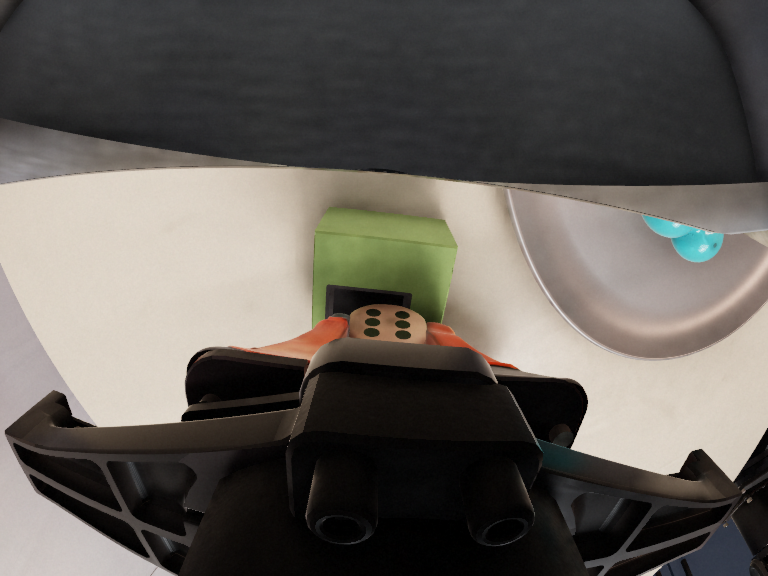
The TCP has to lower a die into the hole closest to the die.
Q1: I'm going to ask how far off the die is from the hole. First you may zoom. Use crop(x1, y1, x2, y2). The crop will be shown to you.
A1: crop(310, 220, 500, 410)
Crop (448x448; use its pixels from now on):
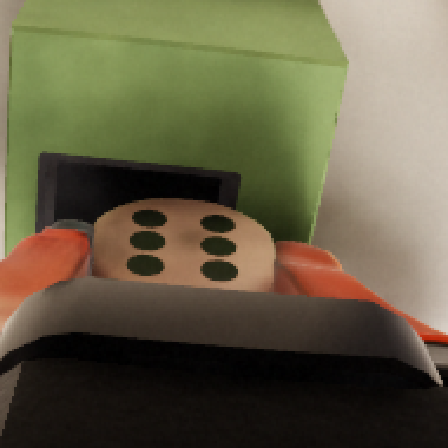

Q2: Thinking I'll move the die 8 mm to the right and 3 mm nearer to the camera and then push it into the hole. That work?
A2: Not yet. That move goes the wrong way. Twist the die 2° clockwise, as seen from its back end. Shift the die 8 mm to the left and 3 mm nearer to the camera. Then guide it straight in.

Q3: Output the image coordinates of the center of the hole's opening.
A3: [130, 250]

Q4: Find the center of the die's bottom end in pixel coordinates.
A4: [177, 270]

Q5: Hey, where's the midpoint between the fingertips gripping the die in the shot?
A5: [178, 283]

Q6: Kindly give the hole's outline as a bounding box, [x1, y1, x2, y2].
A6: [39, 159, 232, 331]

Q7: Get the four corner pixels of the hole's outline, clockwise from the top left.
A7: [46, 159], [232, 179], [207, 331], [39, 314]

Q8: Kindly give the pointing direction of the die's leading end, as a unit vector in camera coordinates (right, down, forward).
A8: [0.02, -0.46, 0.89]

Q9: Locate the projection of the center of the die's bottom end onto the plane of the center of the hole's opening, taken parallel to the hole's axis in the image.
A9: [177, 268]
